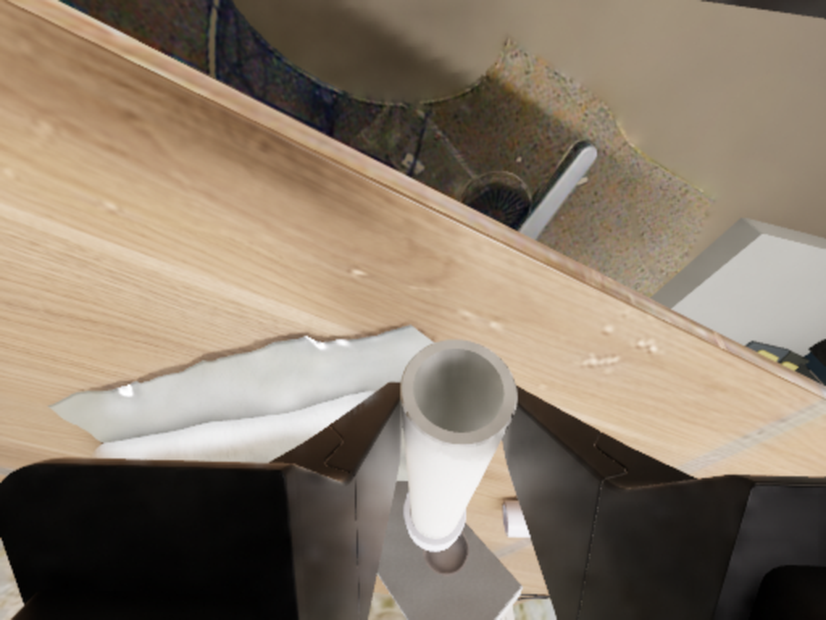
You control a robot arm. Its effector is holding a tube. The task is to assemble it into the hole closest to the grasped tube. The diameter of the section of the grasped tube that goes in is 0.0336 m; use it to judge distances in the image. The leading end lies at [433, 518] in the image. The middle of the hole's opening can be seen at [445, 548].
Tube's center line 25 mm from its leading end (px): [435, 511]
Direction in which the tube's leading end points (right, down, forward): [0.02, 0.60, 0.80]
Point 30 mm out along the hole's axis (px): [443, 535]
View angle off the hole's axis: 16°
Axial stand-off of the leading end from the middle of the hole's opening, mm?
Can't tell exactly at this size: roughly 86 to 123 mm. A closer look would settle it.
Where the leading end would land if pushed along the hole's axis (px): [442, 566]
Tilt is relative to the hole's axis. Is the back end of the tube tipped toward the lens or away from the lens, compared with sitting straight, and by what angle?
Toward the lens, 12°
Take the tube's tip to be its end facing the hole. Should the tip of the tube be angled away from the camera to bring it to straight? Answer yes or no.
no
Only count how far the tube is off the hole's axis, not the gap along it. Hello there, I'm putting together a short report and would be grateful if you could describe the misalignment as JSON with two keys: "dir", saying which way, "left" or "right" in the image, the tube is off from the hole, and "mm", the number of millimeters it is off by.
{"dir": "left", "mm": 4.9}
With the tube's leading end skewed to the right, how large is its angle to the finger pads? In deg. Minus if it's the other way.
1
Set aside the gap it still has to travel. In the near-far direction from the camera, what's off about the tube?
It's too near the camera.
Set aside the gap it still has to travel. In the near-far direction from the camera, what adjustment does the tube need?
Move it farther from the camera.
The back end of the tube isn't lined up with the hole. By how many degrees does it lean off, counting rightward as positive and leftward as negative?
+3°
